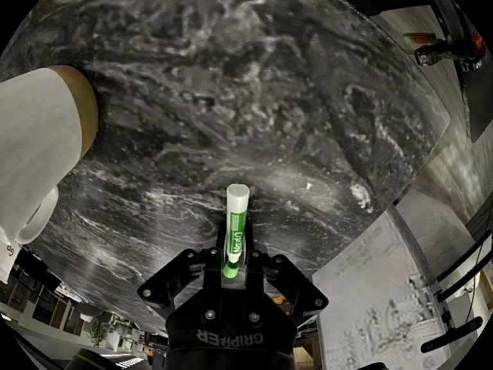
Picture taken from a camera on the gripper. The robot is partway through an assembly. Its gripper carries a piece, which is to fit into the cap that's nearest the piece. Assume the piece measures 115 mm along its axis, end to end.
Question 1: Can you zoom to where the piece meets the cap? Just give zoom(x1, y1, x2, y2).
zoom(180, 200, 280, 300)
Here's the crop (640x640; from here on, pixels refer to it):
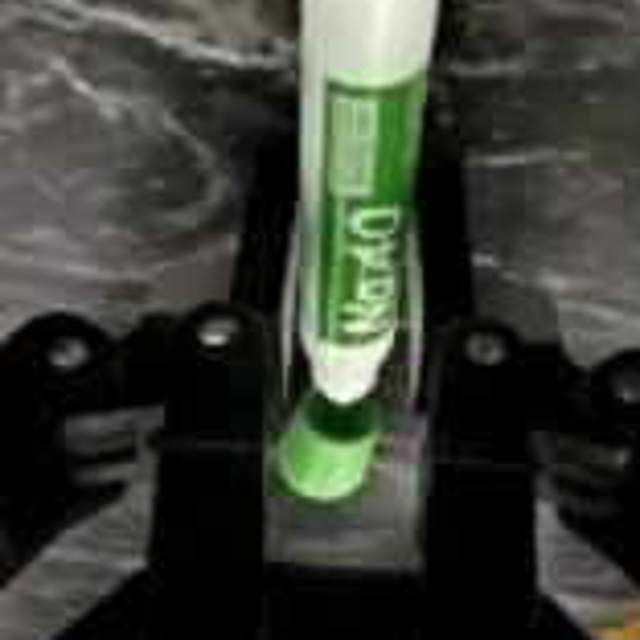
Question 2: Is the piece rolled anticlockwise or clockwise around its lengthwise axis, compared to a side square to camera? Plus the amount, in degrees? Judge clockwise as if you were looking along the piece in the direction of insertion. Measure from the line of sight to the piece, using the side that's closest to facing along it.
Hard to tell from this view: probably between 28 degrees clockwise and 3 degrees anticlockwise. A closer look or another angle would help.
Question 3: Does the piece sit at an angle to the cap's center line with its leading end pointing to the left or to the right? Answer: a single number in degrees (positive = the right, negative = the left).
8
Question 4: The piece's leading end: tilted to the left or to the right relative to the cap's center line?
Right
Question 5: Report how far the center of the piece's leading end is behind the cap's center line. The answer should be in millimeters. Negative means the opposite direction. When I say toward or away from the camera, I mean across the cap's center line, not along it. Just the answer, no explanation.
0
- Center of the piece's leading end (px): (341, 406)
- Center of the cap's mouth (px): (341, 410)
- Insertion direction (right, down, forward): [-0.24, 0.77, 0.59]
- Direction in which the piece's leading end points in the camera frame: [-0.09, 0.80, 0.60]
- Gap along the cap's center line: 0 mm
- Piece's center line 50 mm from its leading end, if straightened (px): (399, 261)
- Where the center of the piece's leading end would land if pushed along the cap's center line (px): (341, 407)
